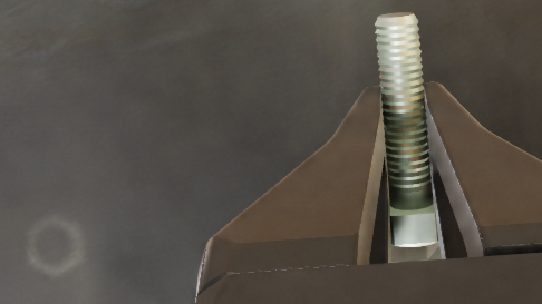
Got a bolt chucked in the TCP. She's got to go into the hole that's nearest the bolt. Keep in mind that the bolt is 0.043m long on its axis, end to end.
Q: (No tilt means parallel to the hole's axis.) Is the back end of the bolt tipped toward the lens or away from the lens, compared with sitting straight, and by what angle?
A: Away from the lens, 17°
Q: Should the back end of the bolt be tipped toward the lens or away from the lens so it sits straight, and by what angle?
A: Toward the lens, 17°
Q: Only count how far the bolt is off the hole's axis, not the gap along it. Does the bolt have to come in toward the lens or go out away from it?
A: out
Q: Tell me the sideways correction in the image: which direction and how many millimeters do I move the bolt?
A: Left, 2 mm
